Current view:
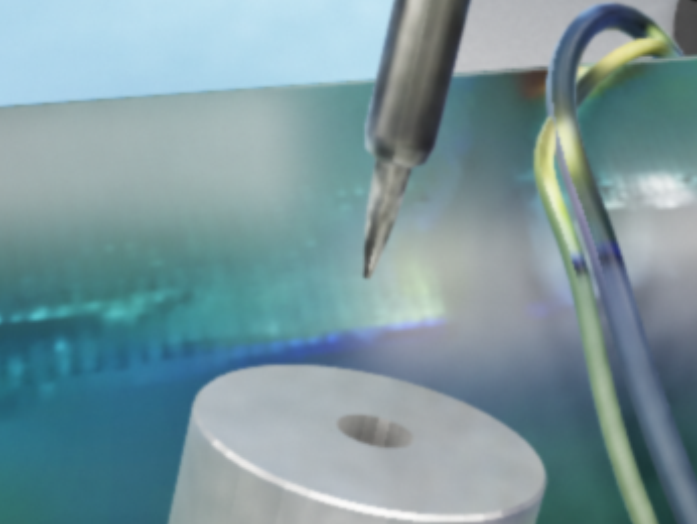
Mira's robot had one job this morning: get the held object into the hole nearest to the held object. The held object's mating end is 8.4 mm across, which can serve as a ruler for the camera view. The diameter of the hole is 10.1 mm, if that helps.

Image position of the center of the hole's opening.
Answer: (375, 430)
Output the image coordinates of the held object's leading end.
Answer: (366, 278)
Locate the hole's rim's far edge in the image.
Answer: (378, 417)
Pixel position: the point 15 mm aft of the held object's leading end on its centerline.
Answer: (395, 155)
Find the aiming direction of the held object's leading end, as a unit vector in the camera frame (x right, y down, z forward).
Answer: [-0.25, 0.95, 0.20]
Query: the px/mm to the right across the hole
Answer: 7.8
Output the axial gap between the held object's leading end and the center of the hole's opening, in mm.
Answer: 20
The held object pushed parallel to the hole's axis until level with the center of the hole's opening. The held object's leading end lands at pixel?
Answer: (329, 433)
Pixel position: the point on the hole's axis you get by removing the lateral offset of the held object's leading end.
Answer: (412, 280)
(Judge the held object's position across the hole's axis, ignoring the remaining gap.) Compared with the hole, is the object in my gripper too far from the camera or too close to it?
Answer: It's too close to the camera.
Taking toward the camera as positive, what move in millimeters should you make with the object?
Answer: -4 mm
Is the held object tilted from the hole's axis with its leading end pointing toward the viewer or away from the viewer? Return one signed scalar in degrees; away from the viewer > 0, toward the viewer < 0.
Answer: -2
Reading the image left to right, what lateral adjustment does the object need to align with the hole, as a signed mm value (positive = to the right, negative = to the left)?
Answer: +5 mm
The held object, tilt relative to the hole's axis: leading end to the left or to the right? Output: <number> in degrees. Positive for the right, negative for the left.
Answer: 0
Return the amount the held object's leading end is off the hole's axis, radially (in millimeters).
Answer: 7
